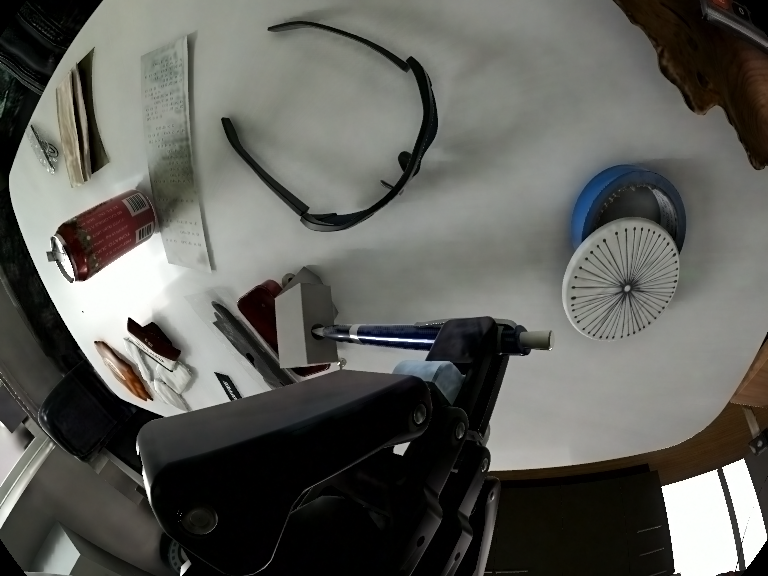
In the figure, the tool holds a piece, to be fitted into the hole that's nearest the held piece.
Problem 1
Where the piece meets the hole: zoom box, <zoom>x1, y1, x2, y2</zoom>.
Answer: <zoom>290, 270, 390, 370</zoom>
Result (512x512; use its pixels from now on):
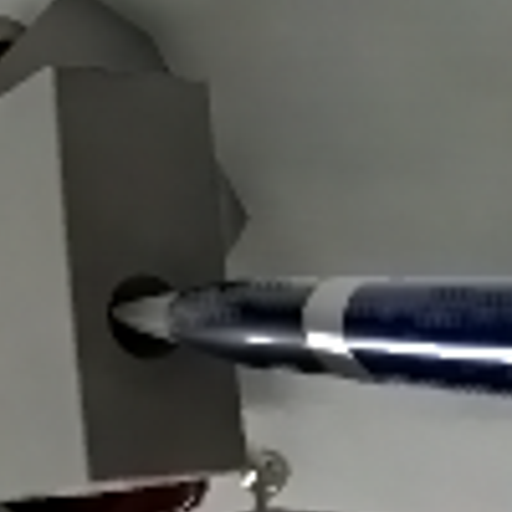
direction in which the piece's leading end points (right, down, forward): [-0.69, 0.07, 0.72]
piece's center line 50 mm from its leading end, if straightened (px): (356, 235)
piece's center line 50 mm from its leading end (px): (372, 329)
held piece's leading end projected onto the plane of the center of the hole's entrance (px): (109, 316)
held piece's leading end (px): (118, 313)
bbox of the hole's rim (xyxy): [108, 273, 184, 360]
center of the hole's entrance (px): (146, 317)
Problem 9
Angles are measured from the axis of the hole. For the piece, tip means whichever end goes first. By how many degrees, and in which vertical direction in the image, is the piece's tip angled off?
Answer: 11° up
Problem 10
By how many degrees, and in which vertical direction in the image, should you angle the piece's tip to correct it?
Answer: 11° down
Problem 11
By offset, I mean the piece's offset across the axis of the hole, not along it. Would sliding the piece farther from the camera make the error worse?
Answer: No
